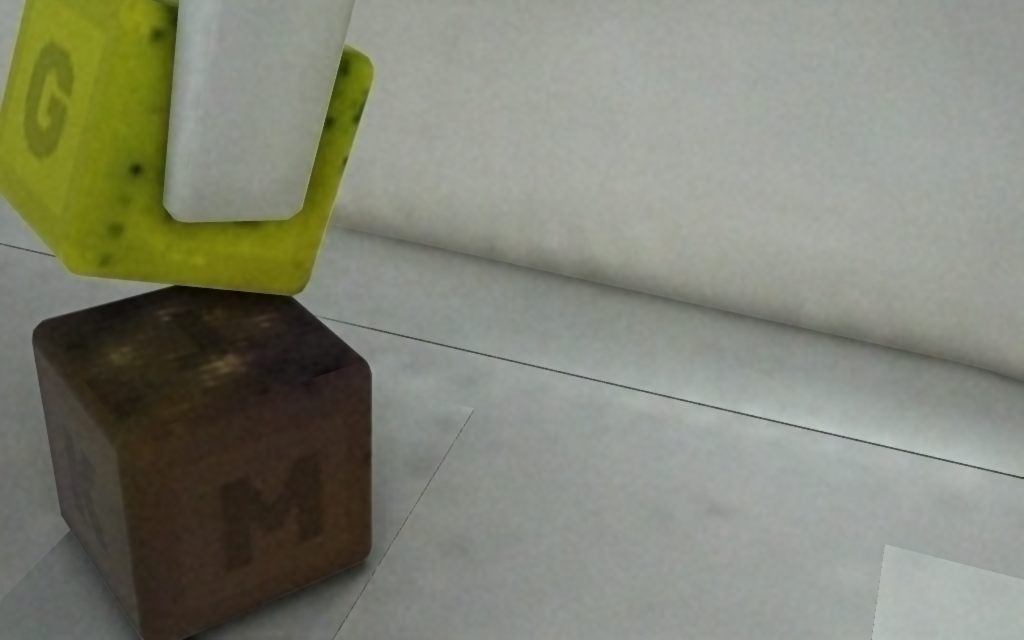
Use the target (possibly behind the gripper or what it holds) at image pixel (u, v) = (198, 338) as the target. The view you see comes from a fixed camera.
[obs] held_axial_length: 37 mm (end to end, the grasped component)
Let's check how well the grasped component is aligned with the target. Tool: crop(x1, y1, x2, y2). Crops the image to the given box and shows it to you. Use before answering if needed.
crop(0, 10, 590, 600)
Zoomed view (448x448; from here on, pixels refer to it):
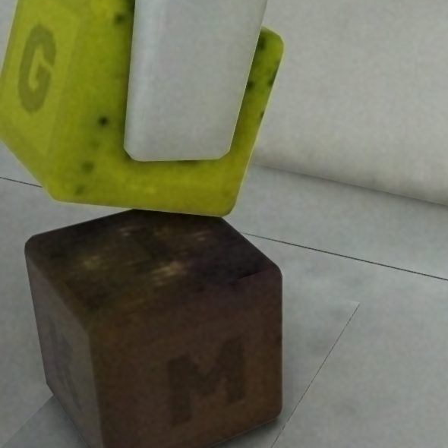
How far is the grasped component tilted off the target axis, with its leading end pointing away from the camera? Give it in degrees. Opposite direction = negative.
-8
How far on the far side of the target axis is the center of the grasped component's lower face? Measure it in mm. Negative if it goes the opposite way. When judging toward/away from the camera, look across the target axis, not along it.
15.2
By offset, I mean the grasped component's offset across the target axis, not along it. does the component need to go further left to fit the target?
no
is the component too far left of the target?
yes
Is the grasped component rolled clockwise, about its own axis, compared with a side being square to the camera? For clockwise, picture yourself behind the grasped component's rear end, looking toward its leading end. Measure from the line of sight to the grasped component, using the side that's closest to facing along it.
no
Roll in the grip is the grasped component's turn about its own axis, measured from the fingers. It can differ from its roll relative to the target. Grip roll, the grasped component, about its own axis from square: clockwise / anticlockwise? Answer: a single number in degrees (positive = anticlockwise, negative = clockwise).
2
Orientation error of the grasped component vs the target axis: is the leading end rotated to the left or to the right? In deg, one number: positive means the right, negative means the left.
-19
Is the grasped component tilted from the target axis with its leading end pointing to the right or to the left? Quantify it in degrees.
19° left
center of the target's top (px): [150, 249]
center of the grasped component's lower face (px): [109, 176]
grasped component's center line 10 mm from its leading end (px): [122, 127]
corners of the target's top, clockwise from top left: [22, 233], [194, 189], [283, 265], [94, 326]
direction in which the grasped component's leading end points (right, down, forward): [-0.33, 0.90, 0.27]
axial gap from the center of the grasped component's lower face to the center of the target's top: 8.0 mm
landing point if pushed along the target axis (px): [113, 213]
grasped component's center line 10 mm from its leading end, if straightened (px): [104, 128]
